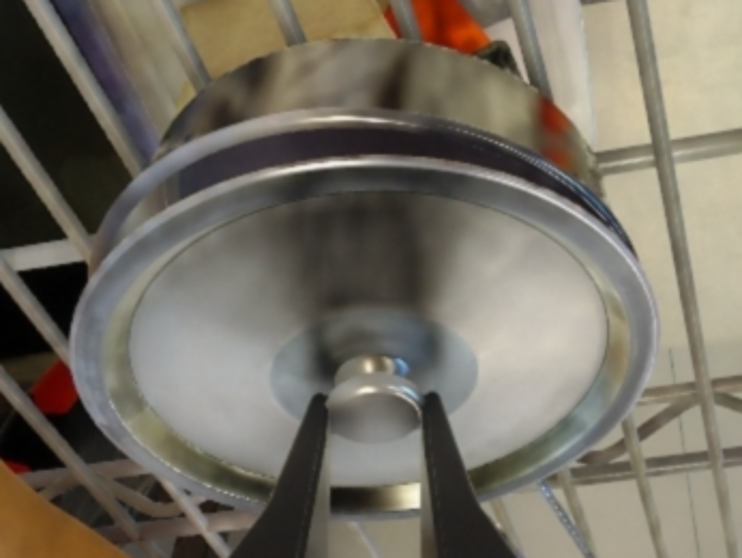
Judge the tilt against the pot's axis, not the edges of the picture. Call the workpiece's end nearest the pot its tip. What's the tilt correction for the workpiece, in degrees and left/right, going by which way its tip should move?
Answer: 4.9° right

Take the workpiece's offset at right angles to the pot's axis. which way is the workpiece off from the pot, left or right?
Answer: right

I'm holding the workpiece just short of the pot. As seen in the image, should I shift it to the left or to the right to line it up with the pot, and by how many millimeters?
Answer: To the left, 1.1 mm
